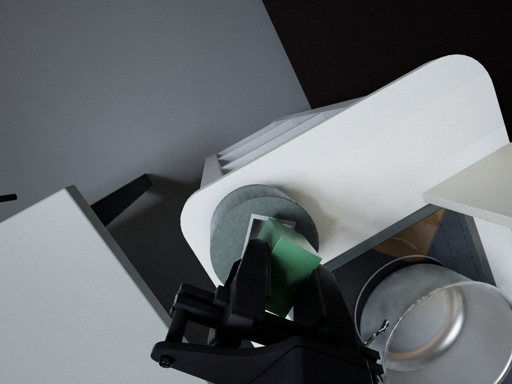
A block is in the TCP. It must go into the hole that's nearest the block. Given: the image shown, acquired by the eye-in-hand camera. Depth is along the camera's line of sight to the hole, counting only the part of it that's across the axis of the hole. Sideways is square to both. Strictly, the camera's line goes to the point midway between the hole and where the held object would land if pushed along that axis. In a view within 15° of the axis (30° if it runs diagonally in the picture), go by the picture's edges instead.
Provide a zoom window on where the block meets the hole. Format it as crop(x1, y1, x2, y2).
crop(200, 190, 340, 330)
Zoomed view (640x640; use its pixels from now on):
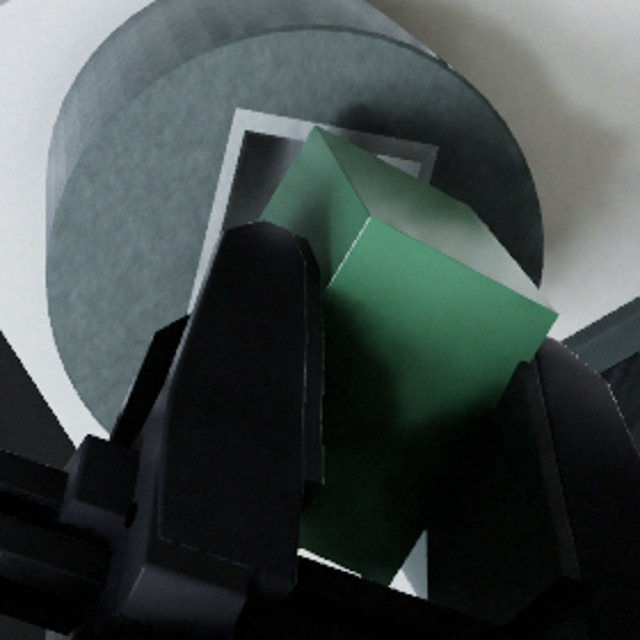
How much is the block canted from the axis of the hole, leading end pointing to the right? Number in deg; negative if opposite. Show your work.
Leading end at (323, 281)
30 mm back along its center line: (368, 381)
If it were straight, that would be at (375, 380)
The difference has a component of 6.9 px to the left
At about 8.44 px/mm, that's 6.9 / 8.44 = 0.8 mm
Its back end leans asin(0.8 / 30) = 2° that way, so its leading end points to the right
Answer: 2
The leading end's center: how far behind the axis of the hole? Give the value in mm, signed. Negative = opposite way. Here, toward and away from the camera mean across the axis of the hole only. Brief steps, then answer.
Leading end at (323, 281), hole at (302, 273)
Gap along the axis ≈ 10.2 mm
Pushed straight in, it lands at (309, 254)
Its miss has a component of 13.3 px toward the viewer
Scale that way ≈ 6.25 px/mm
Offset = 13.3 / 6.25 = 2.1 mm
Answer: -2.1
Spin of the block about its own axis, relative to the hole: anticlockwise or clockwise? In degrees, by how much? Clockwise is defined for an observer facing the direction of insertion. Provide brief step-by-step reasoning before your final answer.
Across its leading end, its midline runs from (255, 395) to (393, 165)
Matched to the hole, that would run from (291, 406) to (357, 152)
So it's rolled about 17° clockwise
Answer: Clockwise, 17°
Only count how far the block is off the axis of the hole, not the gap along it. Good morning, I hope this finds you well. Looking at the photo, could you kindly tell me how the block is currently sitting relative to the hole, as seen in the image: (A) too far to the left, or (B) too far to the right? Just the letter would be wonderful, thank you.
B
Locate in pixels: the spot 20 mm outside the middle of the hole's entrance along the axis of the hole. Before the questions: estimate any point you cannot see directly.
(330, 331)
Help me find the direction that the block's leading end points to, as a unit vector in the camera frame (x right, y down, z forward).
[-0.12, -0.20, 0.97]
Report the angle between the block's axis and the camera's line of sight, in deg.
25°
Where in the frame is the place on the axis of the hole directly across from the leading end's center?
(316, 301)
